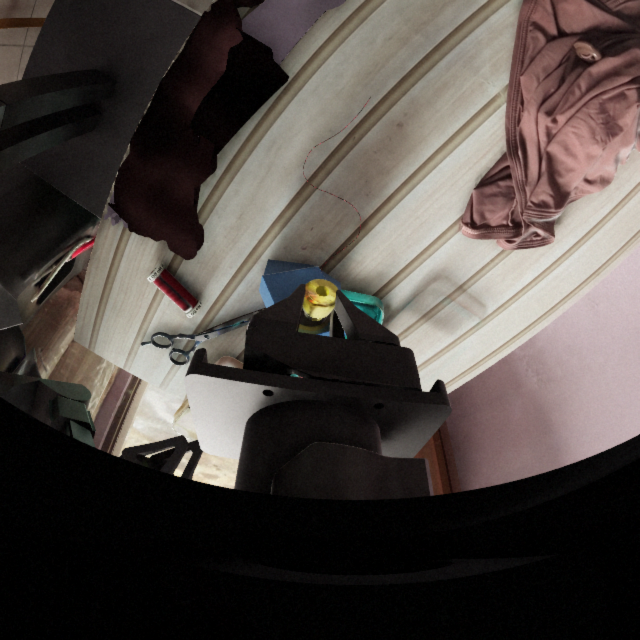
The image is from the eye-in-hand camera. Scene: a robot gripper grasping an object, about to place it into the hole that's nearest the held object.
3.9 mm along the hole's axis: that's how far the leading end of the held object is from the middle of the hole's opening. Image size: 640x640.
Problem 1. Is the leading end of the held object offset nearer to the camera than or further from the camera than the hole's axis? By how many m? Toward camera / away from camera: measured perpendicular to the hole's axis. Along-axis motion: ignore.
nearer, 0.004 m

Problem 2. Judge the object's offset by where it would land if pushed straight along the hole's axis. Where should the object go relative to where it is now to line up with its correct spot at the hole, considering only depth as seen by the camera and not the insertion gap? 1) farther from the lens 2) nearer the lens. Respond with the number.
1
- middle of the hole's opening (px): (308, 310)
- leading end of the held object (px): (314, 313)
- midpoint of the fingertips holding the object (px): (318, 295)
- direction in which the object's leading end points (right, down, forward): [-0.24, 0.57, 0.79]
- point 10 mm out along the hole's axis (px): (312, 301)
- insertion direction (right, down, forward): [-0.26, 0.55, 0.79]
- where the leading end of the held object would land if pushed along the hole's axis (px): (312, 316)
